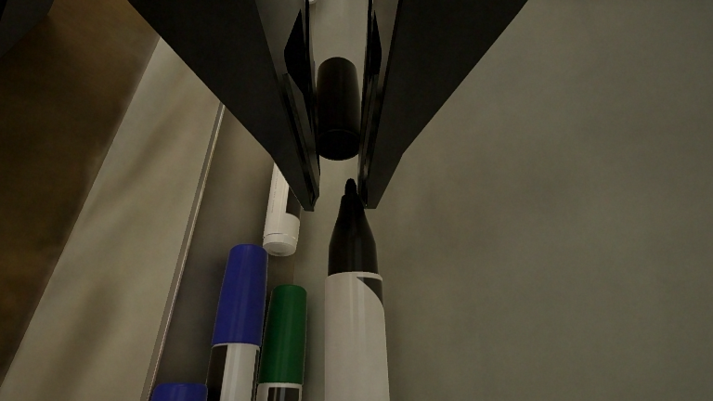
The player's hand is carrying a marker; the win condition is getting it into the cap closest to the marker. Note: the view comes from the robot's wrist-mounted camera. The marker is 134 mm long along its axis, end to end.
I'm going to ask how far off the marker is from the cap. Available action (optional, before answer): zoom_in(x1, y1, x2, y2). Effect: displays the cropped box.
zoom_in(270, 110, 420, 260)
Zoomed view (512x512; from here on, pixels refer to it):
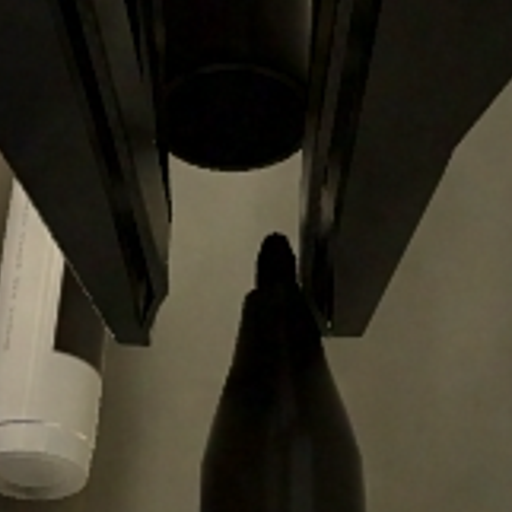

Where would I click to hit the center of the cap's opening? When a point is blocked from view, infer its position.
(232,119)

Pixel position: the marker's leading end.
(275,231)

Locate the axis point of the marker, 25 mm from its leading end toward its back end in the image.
(282,471)

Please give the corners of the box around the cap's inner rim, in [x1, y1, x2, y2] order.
[159, 68, 306, 165]

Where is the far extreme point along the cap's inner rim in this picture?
(234,166)

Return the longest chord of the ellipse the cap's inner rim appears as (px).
147 px

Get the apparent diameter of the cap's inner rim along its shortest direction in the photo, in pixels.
97 px

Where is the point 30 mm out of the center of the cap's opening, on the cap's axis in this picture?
(231,374)

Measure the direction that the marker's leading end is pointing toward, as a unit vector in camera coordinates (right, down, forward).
[-0.03, -0.91, 0.42]

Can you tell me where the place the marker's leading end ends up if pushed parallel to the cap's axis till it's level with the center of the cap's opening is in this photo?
(274,138)

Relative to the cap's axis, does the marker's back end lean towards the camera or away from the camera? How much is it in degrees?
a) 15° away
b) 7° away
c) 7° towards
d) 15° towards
b

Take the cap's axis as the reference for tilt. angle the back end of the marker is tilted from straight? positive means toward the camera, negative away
-7°

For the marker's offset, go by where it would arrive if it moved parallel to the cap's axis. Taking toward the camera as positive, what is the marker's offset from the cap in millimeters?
-3.0 mm

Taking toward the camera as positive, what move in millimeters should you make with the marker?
3.0 mm
